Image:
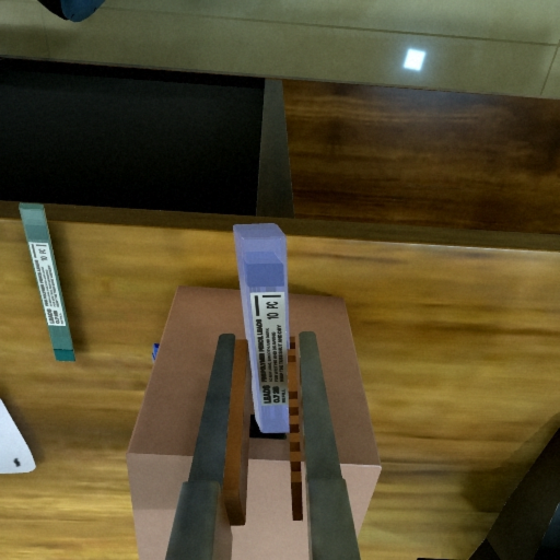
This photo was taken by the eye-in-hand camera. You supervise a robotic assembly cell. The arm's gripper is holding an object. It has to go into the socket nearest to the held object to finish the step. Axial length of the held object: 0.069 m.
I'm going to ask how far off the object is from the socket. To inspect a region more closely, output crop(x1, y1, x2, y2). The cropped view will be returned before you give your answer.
crop(150, 290, 340, 480)
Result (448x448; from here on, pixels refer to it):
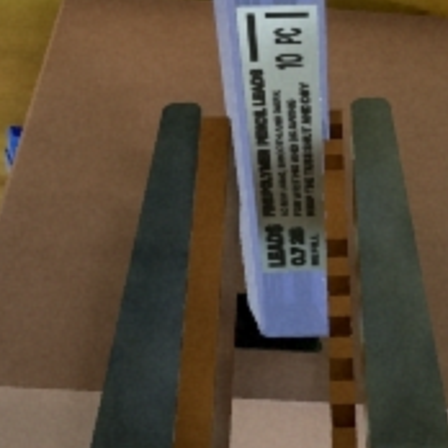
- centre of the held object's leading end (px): (291, 318)
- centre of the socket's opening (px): (264, 321)
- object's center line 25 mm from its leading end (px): (281, 190)
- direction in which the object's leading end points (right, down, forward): [0.03, 0.76, 0.65]
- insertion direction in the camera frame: [-0.10, 0.84, 0.54]
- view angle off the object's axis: 32 deg
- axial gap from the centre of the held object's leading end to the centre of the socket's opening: 4.2 mm
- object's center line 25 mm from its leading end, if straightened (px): (311, 169)
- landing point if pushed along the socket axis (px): (288, 340)
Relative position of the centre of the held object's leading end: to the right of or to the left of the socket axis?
right
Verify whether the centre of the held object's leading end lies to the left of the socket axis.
no
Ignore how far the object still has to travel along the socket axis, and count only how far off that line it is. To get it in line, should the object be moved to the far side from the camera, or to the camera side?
To the far side from the camera, 2.5 mm.
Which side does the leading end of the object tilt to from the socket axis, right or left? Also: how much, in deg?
7 deg right
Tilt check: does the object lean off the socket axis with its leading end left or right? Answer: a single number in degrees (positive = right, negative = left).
7
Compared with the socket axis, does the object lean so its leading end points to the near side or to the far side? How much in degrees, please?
8 deg to the far side
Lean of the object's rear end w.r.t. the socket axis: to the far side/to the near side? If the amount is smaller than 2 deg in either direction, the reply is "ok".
near side
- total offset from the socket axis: 4.1 mm
